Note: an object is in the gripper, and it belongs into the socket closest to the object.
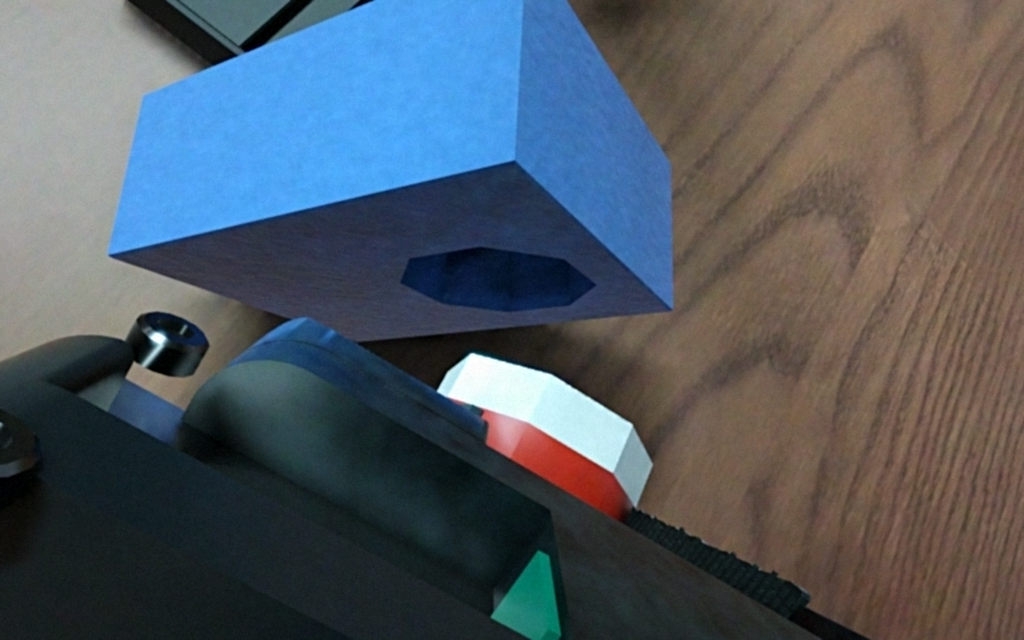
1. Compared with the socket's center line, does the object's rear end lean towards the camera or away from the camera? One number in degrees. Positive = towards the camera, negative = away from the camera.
10
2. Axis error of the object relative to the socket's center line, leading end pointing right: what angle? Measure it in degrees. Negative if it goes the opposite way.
23
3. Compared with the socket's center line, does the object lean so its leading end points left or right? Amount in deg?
right, 23°
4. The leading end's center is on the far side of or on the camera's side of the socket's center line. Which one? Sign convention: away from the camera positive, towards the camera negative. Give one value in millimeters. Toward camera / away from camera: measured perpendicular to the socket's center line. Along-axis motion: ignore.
-12.9
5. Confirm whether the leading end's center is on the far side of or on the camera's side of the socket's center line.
camera's side
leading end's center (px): (547, 415)
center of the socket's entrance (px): (496, 284)
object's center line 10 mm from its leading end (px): (525, 461)
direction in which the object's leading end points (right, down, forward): [0.43, -0.81, 0.39]
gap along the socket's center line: 30.6 mm
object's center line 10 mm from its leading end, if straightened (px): (545, 468)
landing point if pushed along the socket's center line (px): (552, 266)
